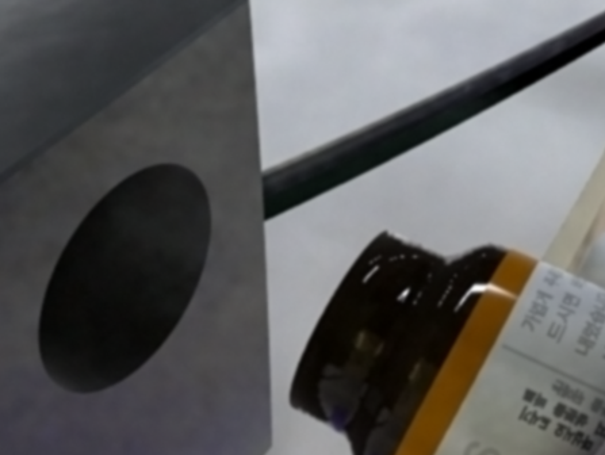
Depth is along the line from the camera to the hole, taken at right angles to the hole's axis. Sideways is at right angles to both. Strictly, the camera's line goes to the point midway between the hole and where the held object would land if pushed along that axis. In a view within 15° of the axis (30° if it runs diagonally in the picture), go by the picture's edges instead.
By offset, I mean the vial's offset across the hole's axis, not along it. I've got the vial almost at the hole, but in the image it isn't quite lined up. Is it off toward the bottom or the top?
top
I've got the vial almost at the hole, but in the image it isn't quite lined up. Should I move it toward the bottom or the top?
bottom
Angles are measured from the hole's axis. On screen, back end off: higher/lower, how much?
Lower, 3.1°
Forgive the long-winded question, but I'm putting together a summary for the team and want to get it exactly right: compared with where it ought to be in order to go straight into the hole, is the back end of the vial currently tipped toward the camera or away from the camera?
Away
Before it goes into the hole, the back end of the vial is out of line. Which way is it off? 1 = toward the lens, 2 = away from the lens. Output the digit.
2
